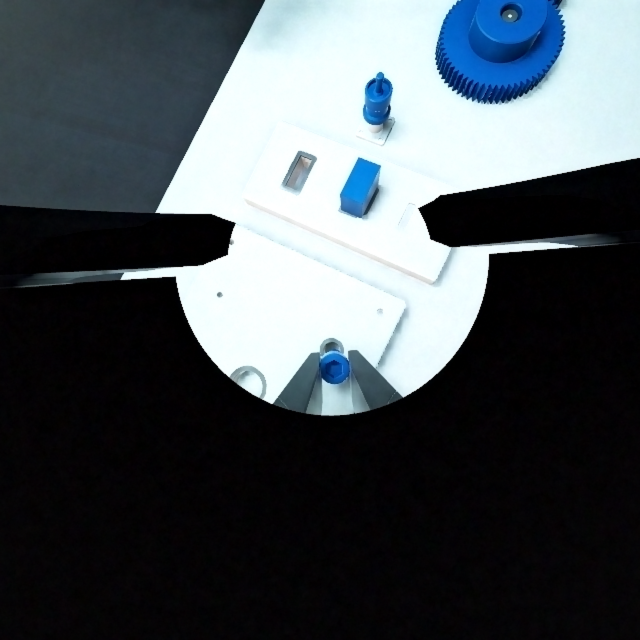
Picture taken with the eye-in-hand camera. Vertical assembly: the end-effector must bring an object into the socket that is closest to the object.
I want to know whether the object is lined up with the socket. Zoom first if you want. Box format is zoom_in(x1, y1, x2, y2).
zoom_in(300, 300, 400, 400)
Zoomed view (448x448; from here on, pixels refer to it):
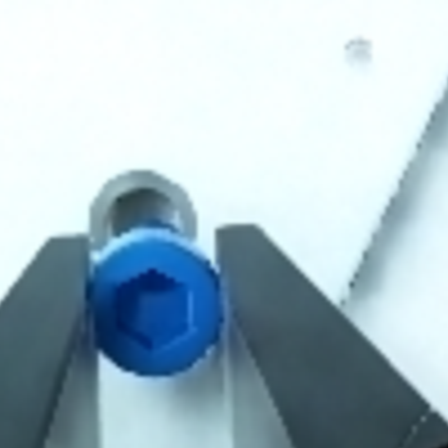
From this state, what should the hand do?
Tilt the object's back end 3° to the left and 7° toward the top of the picture, pivoting on its leading end. Move the object 0.002 m to the left and 0.004 m toward the top of the picture. Then guide it straight in.
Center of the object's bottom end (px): (154, 256)
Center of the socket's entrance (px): (142, 225)
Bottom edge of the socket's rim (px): (142, 264)
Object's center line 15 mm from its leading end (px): (154, 279)
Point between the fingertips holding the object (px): (143, 274)
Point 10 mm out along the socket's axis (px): (135, 226)
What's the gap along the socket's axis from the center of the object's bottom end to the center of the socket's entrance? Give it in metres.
Hard to tell from nearly end-on: probably 0.000 to 0.008 m. A look from the side would help.
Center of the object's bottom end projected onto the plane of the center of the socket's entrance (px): (155, 255)
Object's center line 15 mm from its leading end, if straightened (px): (145, 262)
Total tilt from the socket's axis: 7°
